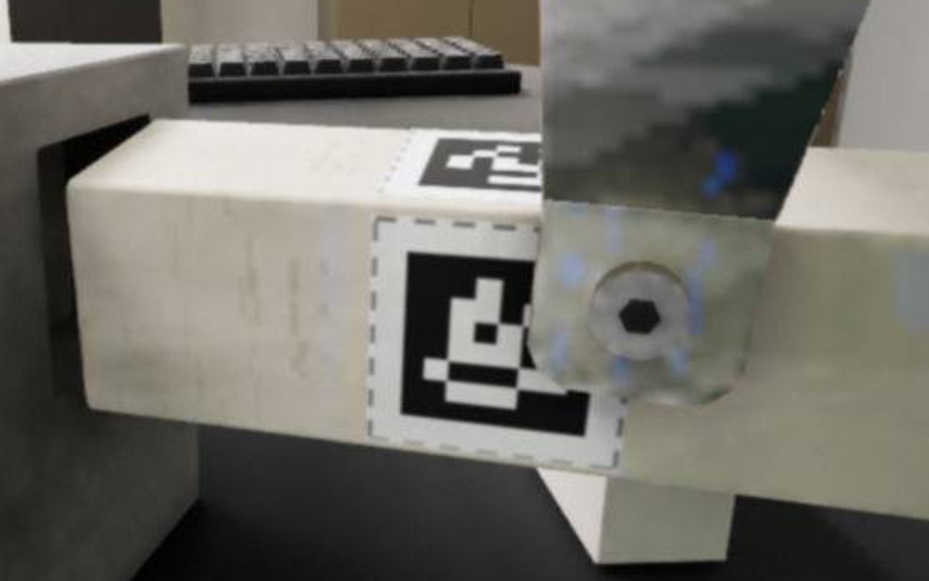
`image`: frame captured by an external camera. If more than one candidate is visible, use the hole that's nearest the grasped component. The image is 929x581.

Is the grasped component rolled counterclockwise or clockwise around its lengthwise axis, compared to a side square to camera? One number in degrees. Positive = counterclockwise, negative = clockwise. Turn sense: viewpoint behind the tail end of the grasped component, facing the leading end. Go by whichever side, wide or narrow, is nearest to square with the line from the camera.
+23
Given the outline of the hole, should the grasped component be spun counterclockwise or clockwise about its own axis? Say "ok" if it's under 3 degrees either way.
clockwise
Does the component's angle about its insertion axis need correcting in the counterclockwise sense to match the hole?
No.
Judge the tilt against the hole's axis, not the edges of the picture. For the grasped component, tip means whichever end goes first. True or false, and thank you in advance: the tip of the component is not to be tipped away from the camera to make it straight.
False
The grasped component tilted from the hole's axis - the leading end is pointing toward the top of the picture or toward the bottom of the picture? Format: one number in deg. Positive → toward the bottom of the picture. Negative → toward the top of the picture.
0
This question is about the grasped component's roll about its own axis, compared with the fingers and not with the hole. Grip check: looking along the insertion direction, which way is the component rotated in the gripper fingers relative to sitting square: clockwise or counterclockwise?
Counterclockwise
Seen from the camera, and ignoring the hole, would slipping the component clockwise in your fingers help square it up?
Yes
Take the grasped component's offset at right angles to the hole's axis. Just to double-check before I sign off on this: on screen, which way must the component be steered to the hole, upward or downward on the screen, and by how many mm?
Upward, 1.1 mm
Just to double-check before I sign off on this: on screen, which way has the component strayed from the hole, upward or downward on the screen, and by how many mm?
Downward, 1.1 mm
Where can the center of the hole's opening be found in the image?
x=105, y=247
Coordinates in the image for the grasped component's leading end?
x=121, y=256
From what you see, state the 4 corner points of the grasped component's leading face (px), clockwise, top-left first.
x=61, y=181, x=154, y=117, x=166, y=313, x=84, y=410
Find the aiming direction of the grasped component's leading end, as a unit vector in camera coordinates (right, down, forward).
[-0.95, -0.09, 0.29]
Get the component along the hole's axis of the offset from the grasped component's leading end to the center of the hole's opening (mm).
2.5
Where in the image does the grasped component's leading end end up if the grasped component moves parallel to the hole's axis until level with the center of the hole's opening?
x=104, y=255
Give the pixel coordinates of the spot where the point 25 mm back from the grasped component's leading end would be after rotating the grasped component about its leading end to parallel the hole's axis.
x=302, y=272
